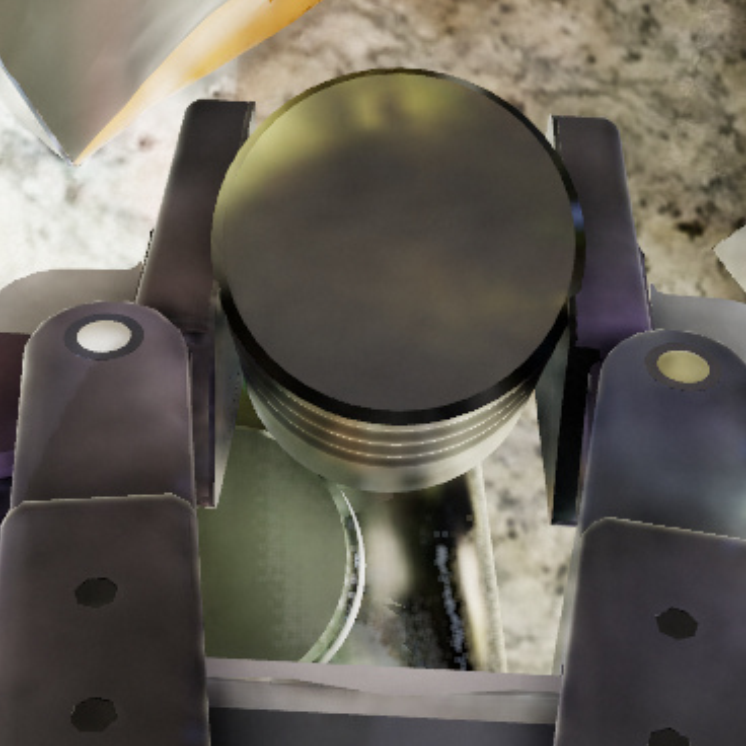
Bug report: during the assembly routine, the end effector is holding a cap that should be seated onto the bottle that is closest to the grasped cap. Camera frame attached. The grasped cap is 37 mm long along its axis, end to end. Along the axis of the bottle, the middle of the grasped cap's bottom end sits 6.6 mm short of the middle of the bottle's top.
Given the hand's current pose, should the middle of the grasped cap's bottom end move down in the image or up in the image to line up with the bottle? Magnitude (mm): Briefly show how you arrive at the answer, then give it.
Leading end at (389, 344), bottle at (215, 557)
Gap along the axis ≈ 6.6 mm
Pushed straight on, it lands at (387, 355)
Its miss has a component of 203.1 px up in the image
Scale that way ≈ 9.44 px/mm
Offset = 203.1 / 9.44 = 21.5 mm
Final answer: 21.5 mm down
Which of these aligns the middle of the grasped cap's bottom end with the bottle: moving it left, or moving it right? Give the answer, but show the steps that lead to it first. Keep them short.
Leading end at (389, 344), bottle at (215, 557)
Gap along the axis ≈ 6.6 mm
Pushed straight on, it lands at (387, 355)
Its miss has a component of 169.6 px right
Scale that way ≈ 9.44 px/mm
Offset = 169.6 / 9.44 = 18.0 mm
Final answer: Left
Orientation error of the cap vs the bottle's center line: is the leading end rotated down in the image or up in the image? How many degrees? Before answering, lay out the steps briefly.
Leading end at (389, 344)
30 mm back along its center line: (397, 262)
If it were straight, that would be at (399, 283)
The difference has a component of 20.9 px up in the image
At about 11.38 px/mm, that's 20.9 / 11.38 = 1.8 mm
Its rear end leans asin(1.8 / 30) = 3° that way, so its leading end points down in the image
Final answer: 3 degrees down
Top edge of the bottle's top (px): (218, 425)
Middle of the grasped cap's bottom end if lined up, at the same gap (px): (210, 554)
